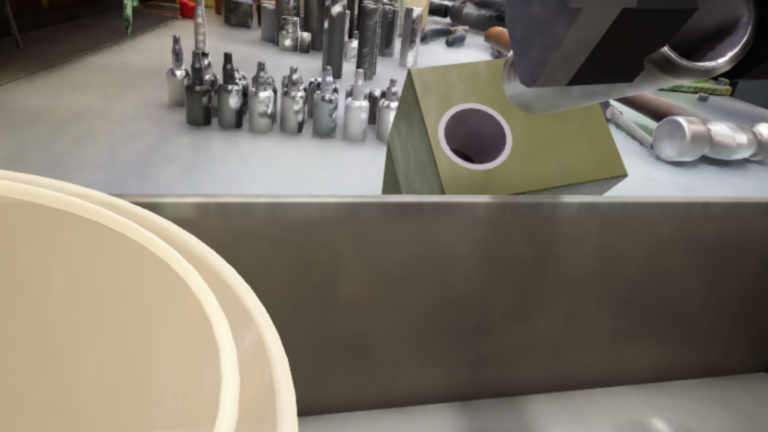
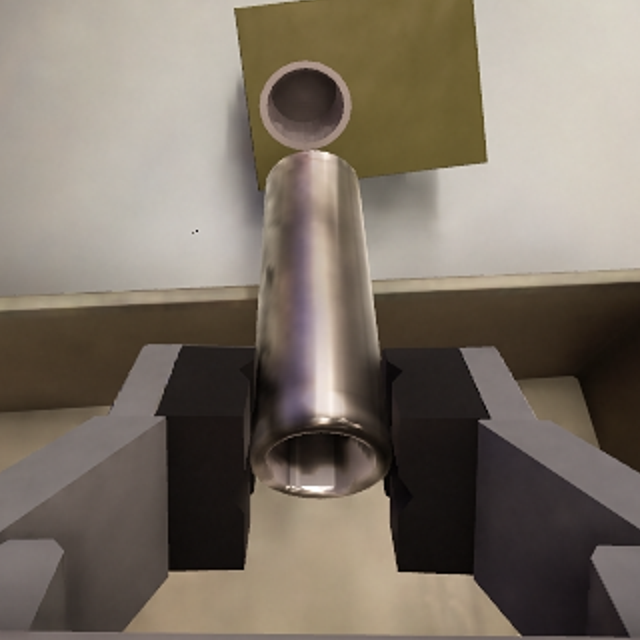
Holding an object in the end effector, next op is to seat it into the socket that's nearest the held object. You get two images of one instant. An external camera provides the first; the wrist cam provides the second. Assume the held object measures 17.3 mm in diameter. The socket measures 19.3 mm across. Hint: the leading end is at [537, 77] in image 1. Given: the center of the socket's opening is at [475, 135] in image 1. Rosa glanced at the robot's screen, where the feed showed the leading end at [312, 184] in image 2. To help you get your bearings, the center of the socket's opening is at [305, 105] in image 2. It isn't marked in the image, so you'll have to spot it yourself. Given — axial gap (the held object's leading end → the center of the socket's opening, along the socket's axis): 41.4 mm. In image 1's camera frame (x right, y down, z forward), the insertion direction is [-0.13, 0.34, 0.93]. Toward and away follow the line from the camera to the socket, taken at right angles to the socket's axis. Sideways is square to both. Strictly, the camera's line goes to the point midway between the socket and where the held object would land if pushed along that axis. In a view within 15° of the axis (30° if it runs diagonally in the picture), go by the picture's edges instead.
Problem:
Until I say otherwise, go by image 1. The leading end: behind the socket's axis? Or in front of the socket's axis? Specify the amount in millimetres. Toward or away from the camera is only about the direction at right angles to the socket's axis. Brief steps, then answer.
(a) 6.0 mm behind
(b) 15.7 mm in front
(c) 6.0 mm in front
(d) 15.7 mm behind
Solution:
Leading end at [537, 77], socket at [475, 135]
Gap along the axis ≈ 41.4 mm
Pushed straight in, it lands at [480, 159]
Its miss has a component of 17.1 px toward the viewer
Scale that way ≈ 2.87 px/mm
Offset = 17.1 / 2.87 = 6.0 mm
Answer: c
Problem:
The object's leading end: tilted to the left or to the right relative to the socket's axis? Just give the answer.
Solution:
Left
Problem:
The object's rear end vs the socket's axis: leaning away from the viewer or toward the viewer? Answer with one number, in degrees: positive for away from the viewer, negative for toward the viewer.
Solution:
-20
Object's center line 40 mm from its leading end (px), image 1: [655, 30]
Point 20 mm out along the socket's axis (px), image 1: [497, 99]
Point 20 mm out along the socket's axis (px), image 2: [307, 121]
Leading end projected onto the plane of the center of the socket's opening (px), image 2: [307, 136]
